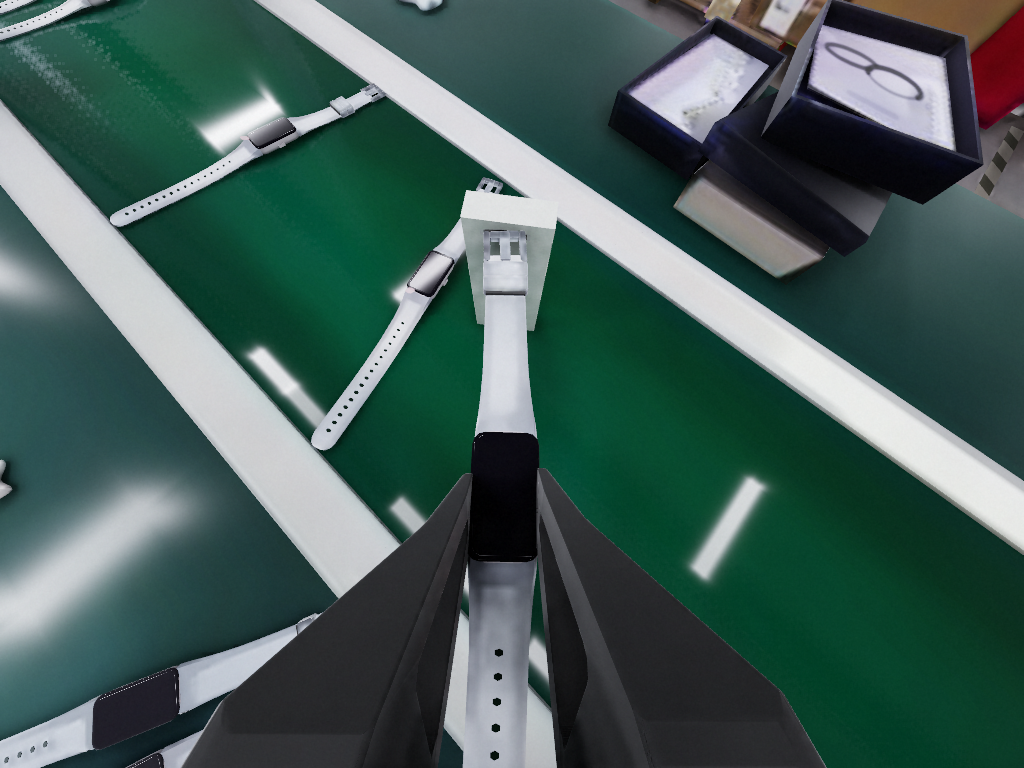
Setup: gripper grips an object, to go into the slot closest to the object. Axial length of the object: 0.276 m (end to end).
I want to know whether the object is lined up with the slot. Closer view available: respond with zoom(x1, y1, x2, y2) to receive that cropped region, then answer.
zoom(420, 180, 590, 350)
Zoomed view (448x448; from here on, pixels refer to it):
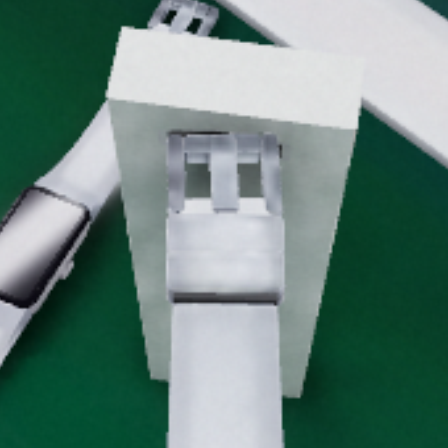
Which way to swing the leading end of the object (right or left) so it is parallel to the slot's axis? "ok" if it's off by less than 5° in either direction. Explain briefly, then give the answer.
Leading end at [223, 135]
50 mm back along its center line: [220, 374]
If it were straight, that would be at [182, 373]
The difference has a component of 36.8 px right
At about 6.04 px/mm, that's 36.8 / 6.04 = 6.1 mm
Its back end leans asin(6.1 / 50) = 7° that way, so its leading end points left
Final answer: right
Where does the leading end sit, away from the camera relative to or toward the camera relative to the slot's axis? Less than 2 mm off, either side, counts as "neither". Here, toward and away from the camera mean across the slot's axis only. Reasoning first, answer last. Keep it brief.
Leading end at [223, 135], slot at [224, 141]
Gap along the axis ≈ 1.9 mm
Pushed straight in, it lands at [224, 127]
Its miss has a component of 14.5 px toward the camera
Scale that way ≈ 4.07 px/mm
Offset = 14.5 / 4.07 = 3.6 mm
Final answer: toward
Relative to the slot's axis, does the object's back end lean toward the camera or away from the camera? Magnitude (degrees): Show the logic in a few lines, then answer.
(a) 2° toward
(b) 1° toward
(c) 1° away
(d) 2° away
If it were straight, the object would be seen about 47° from end-on
It's seen about 45° from end-on
Its back end leans 47 - 45 = 2° toward the camera, so its leading end points away from the camera
Final answer: a
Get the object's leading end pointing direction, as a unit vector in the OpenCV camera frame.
[0.00, -0.95, 0.32]
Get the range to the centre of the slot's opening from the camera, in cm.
17.2 cm
